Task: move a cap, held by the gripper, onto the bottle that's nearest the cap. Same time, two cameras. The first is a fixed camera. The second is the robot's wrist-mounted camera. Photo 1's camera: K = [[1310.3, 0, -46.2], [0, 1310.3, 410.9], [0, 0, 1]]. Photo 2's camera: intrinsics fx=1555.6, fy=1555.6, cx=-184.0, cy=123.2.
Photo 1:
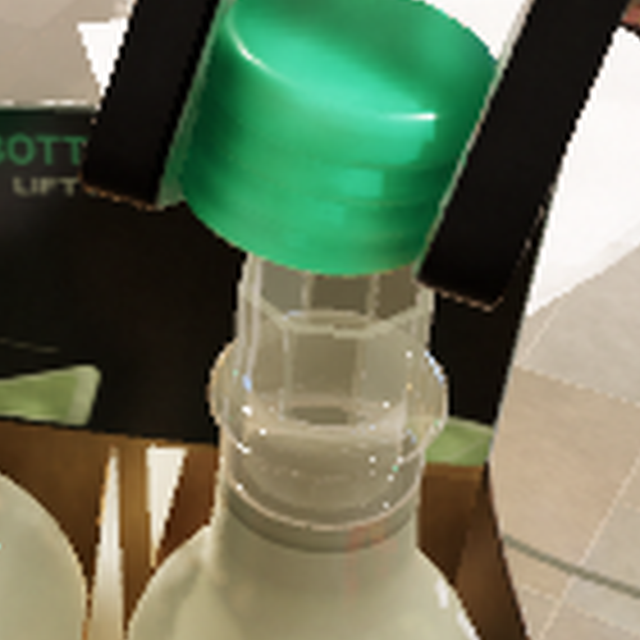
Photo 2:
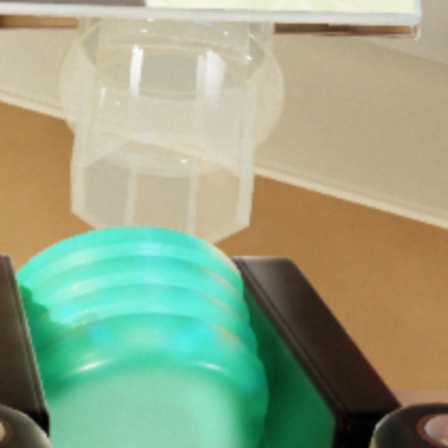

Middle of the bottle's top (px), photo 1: (337, 277)
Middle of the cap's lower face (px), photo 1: (307, 197)
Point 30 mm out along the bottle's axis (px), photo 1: (364, 5)
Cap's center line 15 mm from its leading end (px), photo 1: (354, 57)
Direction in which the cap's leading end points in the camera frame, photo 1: [-0.09, 0.71, 0.70]
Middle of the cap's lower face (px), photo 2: (119, 302)
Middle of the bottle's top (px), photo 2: (160, 194)
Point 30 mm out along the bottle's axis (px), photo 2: (140, 427)
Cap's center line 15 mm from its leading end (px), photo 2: (140, 420)
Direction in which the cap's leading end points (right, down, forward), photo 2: [0.01, -0.70, 0.72]
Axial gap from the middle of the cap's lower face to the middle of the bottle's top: 1.22 cm
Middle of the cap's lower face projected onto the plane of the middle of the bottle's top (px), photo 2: (128, 216)
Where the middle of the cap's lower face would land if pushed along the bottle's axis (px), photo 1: (299, 297)
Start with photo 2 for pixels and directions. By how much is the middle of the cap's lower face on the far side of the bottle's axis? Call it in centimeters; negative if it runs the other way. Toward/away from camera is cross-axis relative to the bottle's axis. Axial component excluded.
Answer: 0.41
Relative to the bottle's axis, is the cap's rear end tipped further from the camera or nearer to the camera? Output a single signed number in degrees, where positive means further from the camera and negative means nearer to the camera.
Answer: -2
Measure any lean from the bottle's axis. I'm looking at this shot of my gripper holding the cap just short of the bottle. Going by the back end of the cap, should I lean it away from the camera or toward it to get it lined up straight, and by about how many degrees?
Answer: Away from the camera, 2°
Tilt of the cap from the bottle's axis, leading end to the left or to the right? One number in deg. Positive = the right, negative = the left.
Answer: -12
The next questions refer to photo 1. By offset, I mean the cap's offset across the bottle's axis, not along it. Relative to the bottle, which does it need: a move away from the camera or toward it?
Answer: away
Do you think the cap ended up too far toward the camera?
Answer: Yes
